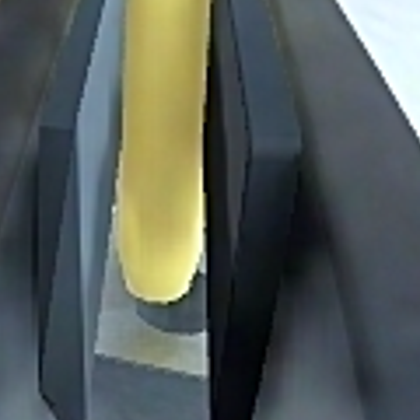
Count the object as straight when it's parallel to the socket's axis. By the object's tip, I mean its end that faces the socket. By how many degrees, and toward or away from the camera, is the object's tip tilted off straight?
2 degrees, toward the camera.
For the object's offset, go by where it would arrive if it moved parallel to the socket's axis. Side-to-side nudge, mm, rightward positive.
3.6 mm
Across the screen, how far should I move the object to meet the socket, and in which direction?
3.6 mm to the right
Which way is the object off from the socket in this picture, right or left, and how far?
Left, 3.6 mm
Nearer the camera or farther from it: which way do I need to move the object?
Farther from it.
